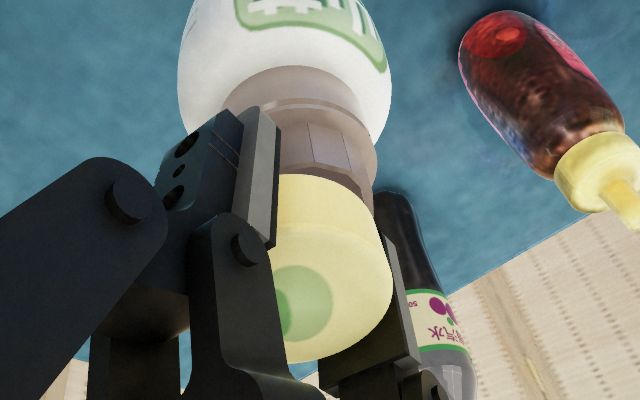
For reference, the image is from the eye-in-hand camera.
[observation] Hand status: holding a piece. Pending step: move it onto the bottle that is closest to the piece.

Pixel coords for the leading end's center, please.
[287, 244]
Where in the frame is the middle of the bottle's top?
[303, 217]
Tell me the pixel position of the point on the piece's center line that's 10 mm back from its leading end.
[291, 276]
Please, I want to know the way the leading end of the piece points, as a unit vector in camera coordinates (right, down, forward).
[-0.13, -0.61, 0.79]
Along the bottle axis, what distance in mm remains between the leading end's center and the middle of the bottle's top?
8.0 mm
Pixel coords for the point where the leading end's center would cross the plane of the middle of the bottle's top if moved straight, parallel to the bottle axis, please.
[285, 218]
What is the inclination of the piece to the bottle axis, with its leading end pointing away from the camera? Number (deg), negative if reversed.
7
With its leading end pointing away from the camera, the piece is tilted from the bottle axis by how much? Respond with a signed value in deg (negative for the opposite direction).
7
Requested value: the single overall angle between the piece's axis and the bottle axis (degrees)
7 degrees
